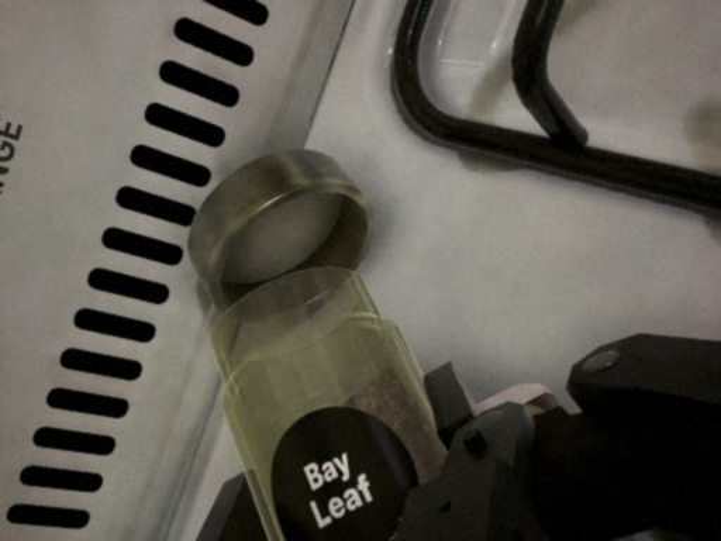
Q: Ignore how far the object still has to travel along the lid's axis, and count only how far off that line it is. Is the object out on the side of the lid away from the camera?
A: Yes

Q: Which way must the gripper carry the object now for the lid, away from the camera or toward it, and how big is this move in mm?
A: Toward the camera, 4.2 mm.

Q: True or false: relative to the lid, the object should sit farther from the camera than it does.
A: False

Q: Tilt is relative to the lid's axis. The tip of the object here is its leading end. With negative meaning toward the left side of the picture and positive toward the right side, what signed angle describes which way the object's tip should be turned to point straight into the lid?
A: -8°

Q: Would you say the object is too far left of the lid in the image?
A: Yes

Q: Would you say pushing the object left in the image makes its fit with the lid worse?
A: Yes

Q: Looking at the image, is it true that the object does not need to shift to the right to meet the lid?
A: No

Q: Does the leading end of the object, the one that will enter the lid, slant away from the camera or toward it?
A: toward
